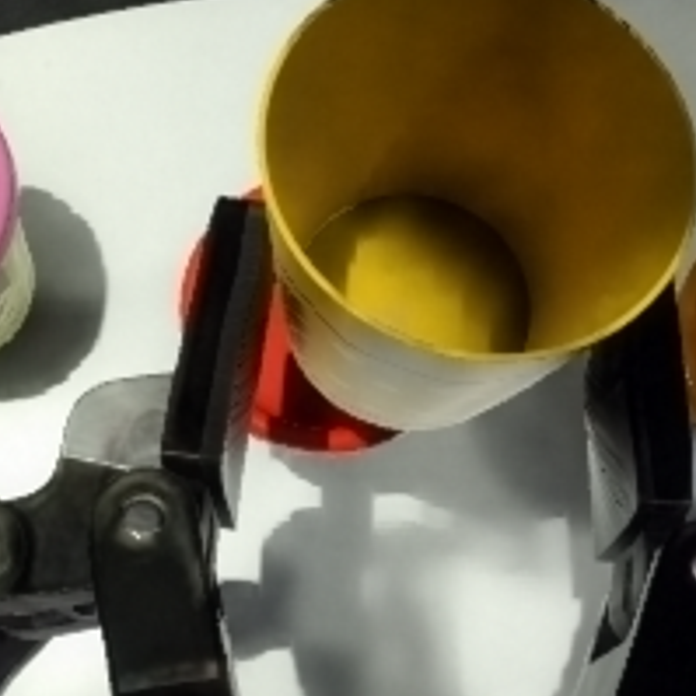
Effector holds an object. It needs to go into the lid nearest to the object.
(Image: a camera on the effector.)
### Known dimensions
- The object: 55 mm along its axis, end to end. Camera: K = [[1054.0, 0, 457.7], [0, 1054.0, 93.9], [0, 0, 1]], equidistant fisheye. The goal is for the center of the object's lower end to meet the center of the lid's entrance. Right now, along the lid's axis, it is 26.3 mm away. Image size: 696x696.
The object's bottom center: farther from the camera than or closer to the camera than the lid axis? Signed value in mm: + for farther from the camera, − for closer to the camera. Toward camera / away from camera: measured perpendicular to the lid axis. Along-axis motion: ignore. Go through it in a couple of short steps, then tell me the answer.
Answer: Bottom at (409, 309), lid at (327, 305)
Gap along the axis ≈ 26.3 mm
Pushed straight in, it lands at (390, 350)
Its miss has a component of 24.1 px closer to the camera
Scale that way ≈ 5.57 px/mm
Offset = 24.1 / 5.57 = 4.3 mm
Answer: -4.3
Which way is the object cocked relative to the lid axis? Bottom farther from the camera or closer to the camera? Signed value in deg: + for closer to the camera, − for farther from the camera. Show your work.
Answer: Bottom at (409, 309)
50 mm back along its center line: (479, 162)
If it were straight, that would be at (468, 180)
The difference has a component of 20.2 px farther from the camera
At about 8.63 px/mm, that's 20.2 / 8.63 = 2.3 mm
Its top leans asin(2.3 / 50) = 3° that way, so its bottom points closer to the camera
Answer: 3
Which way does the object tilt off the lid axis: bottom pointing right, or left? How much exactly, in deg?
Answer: Left, 1°
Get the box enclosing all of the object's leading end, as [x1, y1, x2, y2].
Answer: [282, 195, 531, 432]
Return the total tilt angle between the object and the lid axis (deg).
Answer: 3°
